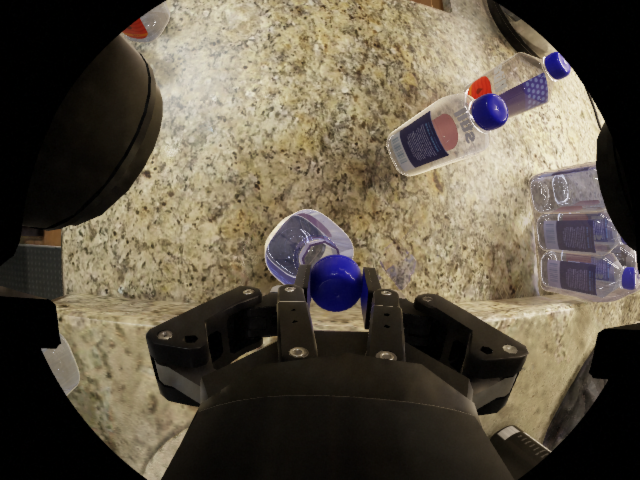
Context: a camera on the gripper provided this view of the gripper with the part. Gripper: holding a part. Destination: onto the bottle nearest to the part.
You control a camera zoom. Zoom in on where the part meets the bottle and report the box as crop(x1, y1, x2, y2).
crop(280, 230, 380, 330)
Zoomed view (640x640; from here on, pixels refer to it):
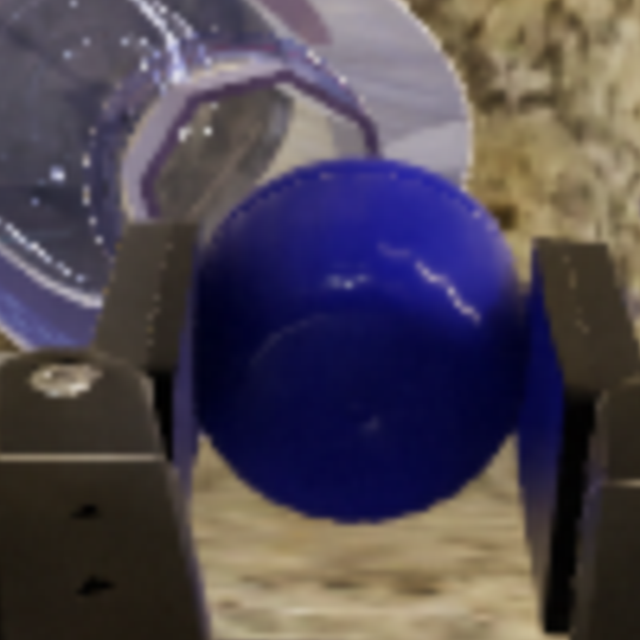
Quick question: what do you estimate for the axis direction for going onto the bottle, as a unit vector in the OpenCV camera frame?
[-0.17, -0.04, 0.98]
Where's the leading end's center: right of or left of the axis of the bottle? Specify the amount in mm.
right, 6.8 mm
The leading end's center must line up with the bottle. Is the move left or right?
left
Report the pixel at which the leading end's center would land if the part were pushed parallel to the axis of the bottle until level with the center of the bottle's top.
(334, 276)
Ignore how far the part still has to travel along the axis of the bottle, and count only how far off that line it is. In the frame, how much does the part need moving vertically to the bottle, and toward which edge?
8.0 mm, toward the top edge
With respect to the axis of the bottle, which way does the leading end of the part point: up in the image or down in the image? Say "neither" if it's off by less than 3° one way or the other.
up
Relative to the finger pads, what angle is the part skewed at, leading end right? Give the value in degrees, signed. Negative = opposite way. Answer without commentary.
-0.4
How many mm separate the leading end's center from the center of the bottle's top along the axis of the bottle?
Can't tell exactly from nearly end-on: probably 6 to 28 mm. A side view would settle it.
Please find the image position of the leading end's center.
(357, 291)
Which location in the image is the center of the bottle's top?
(268, 199)
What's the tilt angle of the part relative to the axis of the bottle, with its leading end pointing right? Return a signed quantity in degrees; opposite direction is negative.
11.3
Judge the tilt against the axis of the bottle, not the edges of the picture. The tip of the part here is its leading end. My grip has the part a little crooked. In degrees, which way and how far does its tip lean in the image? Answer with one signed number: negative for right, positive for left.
-11.3°
